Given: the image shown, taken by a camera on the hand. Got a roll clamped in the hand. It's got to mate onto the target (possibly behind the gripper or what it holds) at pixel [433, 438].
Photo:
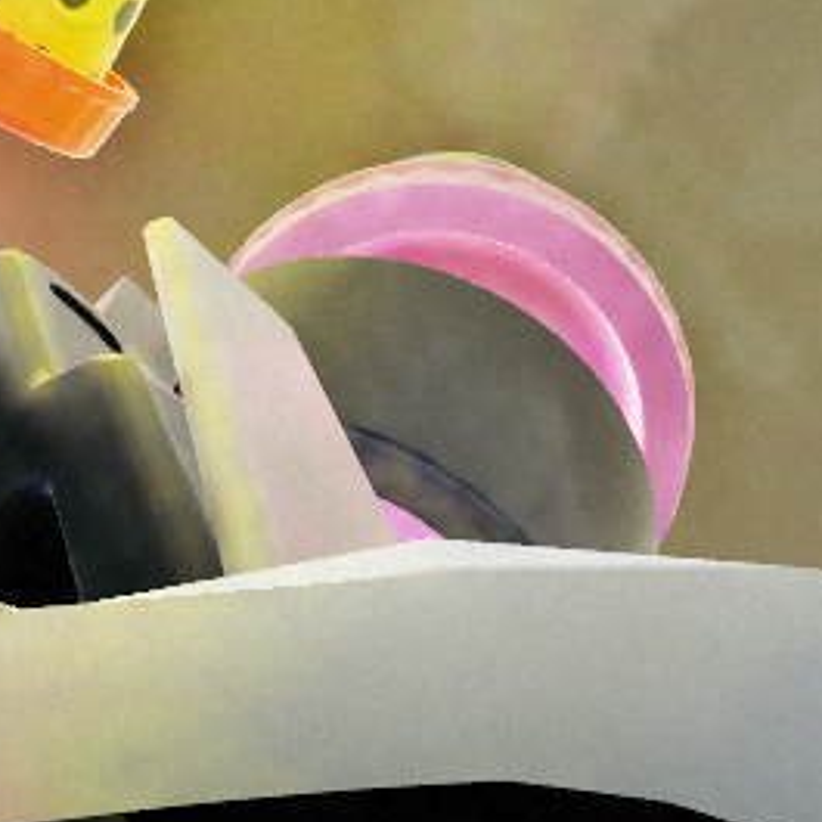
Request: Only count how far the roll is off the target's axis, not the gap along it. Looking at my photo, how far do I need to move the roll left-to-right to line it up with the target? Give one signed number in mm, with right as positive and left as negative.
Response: +3.9 mm
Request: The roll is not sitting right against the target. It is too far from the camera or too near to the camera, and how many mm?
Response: Too near to the camera, by 3.7 mm.
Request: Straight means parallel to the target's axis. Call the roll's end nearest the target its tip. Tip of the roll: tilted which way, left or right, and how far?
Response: 9° to the right
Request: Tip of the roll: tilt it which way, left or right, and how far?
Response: 9° to the left
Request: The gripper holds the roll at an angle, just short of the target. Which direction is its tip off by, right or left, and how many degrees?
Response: Right, 9 degrees
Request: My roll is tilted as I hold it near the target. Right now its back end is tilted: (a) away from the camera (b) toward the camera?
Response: a
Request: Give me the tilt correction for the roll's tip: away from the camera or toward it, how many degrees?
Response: Away from the camera, 12°
